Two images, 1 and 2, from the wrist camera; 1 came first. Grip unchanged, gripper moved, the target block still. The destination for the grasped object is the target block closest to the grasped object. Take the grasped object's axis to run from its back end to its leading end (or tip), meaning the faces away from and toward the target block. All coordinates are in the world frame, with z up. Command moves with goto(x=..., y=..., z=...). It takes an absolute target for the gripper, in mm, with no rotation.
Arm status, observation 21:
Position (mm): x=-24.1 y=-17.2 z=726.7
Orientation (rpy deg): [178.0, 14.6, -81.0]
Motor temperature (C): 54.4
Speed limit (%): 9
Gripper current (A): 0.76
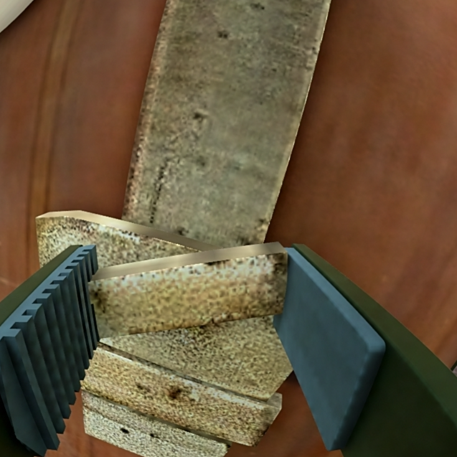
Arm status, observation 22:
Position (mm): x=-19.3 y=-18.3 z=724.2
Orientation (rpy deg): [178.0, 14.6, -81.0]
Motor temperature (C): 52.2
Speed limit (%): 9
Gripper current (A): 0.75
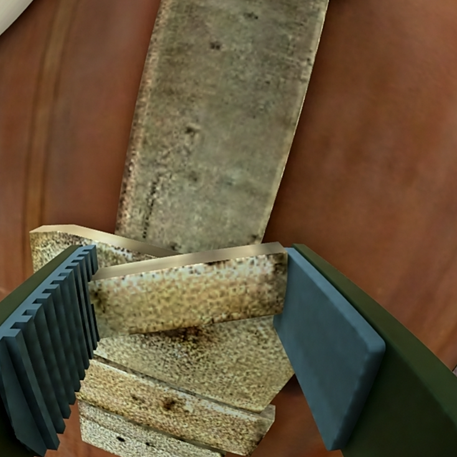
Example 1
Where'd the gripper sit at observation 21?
x=-24.1 y=-17.2 z=726.7
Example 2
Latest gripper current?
0.75 A
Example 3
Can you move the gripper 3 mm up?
goto(x=-19.3, y=-18.3, z=727.2)
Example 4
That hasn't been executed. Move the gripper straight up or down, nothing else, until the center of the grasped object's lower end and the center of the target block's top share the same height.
goto(x=-19.3, y=-18.3, z=713.8)
